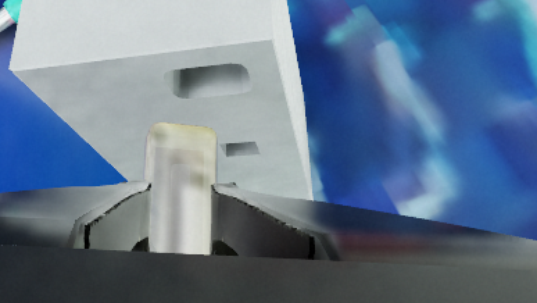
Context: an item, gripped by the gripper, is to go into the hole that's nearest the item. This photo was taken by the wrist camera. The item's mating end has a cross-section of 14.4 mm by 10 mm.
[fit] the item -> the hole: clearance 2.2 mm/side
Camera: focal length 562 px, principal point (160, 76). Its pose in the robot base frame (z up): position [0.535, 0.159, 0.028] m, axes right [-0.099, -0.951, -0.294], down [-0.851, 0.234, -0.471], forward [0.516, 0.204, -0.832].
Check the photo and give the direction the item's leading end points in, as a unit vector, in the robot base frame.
[0.98, -0.17, 0.06]

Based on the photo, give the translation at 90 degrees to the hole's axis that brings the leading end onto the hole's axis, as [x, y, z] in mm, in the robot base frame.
[-0.8, -5.1, -3.4]

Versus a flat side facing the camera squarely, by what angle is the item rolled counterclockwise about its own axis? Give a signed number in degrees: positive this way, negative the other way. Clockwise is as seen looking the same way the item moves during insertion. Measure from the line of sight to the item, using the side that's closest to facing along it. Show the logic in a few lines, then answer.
Across its leading end, its midline runs from (148, 125) to (213, 131)
Square to the camera, that would run from (148, 127) to (214, 129)
So it's rolled about 10° clockwise
Answer: -10

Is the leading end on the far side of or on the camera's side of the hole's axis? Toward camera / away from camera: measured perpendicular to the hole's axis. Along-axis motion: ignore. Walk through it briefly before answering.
Leading end at (181, 128), hole at (208, 82)
Gap along the axis ≈ 12.4 mm
Pushed straight in, it lands at (182, 77)
Its miss has a component of 4.2 px towards the camera
Scale that way ≈ 2.13 px/mm
Offset = 4.2 / 2.13 = 2.0 mm
Answer: Camera's side

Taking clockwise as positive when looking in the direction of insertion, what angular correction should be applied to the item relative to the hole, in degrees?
-26°

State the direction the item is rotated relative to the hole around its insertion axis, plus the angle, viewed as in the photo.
clockwise, 26°

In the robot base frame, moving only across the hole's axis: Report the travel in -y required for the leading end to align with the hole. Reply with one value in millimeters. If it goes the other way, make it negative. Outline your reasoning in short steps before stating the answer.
Move right ≈ 5.9 mm, along [-0.14, -0.96, -0.25]
Move away from the camera ≈ 2.0 mm, along [0.04, 0.25, -0.97]
y: 5.9 × -0.96 + 2.0 × 0.25 = -5.2 mm
Answer: 5.2

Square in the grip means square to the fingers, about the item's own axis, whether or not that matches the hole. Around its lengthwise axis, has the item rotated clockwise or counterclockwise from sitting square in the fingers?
Clockwise

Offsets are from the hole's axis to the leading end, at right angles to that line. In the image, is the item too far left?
Yes

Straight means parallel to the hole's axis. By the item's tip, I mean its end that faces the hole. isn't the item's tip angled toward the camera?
yes

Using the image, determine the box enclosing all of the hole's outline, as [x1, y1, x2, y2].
[159, 61, 254, 99]

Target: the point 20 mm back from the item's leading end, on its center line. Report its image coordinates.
(177, 224)

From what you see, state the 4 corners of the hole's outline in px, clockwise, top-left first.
(159, 71), (244, 61), (254, 92), (176, 99)

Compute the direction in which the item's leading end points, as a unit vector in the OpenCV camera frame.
[0.05, -0.91, 0.42]

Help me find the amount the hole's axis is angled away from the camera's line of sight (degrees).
62°

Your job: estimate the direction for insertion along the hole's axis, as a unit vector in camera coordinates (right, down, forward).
[0.04, -0.88, 0.48]

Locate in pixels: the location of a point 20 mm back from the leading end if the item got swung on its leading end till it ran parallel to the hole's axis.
(178, 222)
